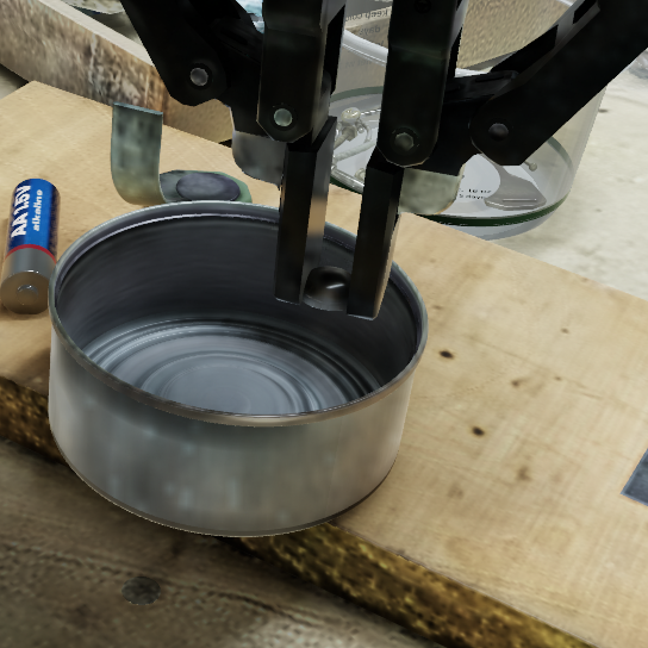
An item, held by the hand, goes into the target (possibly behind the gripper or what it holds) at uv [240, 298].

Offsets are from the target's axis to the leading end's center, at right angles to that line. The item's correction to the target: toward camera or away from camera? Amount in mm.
Away from camera, 2.5 mm.

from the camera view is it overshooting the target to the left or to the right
to the right

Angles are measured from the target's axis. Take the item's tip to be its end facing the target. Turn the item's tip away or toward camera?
away
